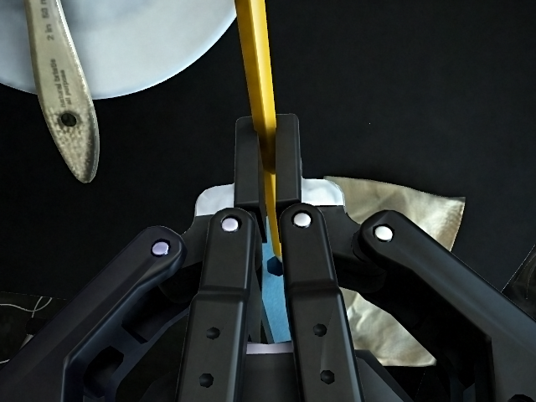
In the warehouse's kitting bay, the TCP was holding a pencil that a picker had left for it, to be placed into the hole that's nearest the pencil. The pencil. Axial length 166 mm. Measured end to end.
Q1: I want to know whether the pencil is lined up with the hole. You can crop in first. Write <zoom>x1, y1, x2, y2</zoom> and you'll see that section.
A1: <zoom>230, 220, 330, 320</zoom>
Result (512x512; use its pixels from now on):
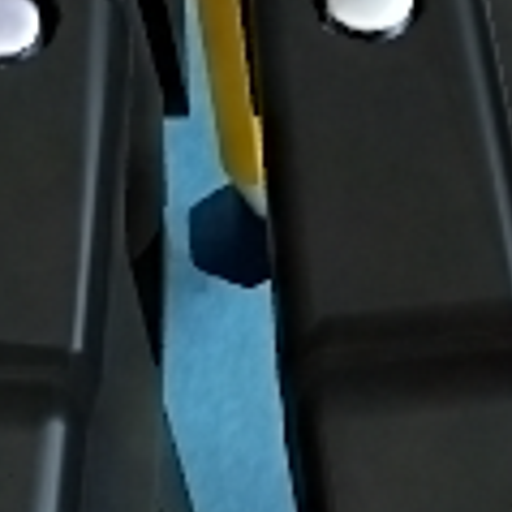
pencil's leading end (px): [266, 220]
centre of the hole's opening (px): [244, 232]
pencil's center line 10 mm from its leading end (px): [260, 171]
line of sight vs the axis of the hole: 28 deg
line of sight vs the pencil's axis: 27 deg
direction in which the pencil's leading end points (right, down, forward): [0.09, 0.59, 0.81]
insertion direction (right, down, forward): [0.02, 0.60, 0.80]
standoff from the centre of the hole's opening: 2.8 mm
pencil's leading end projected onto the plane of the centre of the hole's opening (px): [266, 233]

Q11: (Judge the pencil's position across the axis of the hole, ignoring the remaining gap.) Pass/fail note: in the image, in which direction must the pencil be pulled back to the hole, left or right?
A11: Left

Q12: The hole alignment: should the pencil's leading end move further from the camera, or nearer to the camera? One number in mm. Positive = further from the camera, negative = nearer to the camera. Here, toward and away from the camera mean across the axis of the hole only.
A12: 0.1

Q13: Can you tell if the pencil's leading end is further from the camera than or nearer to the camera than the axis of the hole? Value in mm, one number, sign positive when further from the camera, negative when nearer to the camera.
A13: -0.1
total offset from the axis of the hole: 2.2 mm
